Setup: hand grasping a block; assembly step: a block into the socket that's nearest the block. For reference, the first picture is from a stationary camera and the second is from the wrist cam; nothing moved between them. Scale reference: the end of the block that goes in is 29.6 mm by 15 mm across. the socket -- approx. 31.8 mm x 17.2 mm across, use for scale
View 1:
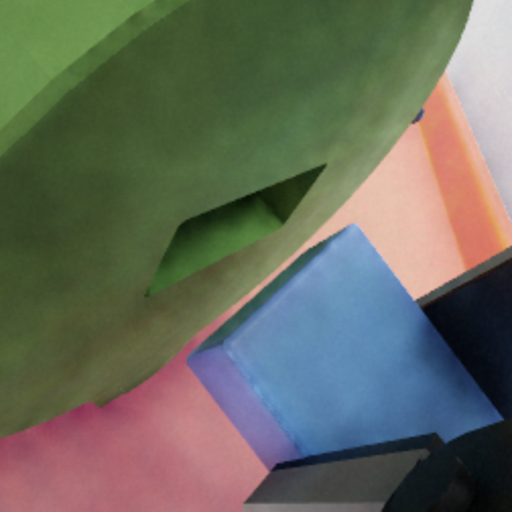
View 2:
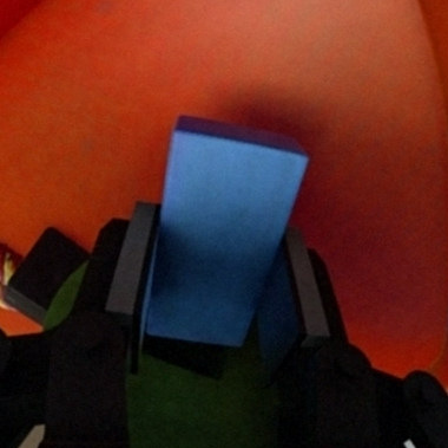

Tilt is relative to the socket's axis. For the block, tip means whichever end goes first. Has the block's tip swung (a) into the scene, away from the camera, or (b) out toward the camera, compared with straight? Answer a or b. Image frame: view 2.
b
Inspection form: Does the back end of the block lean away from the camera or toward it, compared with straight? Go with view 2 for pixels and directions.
The back end leans 13° away from the camera.
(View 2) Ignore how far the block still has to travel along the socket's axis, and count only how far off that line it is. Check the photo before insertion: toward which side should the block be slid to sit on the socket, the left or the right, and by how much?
The left, 1.3 mm
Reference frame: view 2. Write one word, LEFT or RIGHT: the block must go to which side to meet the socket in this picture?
LEFT
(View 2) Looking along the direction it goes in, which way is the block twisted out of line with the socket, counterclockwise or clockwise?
It's twisted 11° counterclockwise out of line.
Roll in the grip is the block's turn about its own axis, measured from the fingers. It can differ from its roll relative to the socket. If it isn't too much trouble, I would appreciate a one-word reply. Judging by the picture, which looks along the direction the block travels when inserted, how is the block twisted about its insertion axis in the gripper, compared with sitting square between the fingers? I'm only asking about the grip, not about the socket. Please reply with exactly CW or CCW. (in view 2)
CW
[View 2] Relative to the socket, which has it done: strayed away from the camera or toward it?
away
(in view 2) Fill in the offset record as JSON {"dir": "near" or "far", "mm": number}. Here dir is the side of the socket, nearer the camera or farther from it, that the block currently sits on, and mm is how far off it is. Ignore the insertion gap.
{"dir": "far", "mm": 2.3}
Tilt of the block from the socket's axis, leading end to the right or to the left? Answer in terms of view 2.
Right
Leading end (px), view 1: (271, 285)
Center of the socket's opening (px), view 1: (242, 225)
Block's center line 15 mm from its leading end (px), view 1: (334, 368)
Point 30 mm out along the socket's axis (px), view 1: (384, 385)
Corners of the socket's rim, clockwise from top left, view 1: (181, 221), (330, 161), (281, 227), (139, 301)
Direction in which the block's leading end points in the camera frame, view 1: [-0.60, -0.80, -0.02]
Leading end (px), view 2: (194, 325)
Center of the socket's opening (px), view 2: (182, 342)
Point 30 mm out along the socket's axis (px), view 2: (204, 293)
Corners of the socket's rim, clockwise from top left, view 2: (146, 305), (232, 337), (220, 381), (128, 347)
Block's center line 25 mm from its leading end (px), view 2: (209, 260)
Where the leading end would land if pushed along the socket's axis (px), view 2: (188, 338)
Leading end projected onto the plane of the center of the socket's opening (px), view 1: (230, 237)
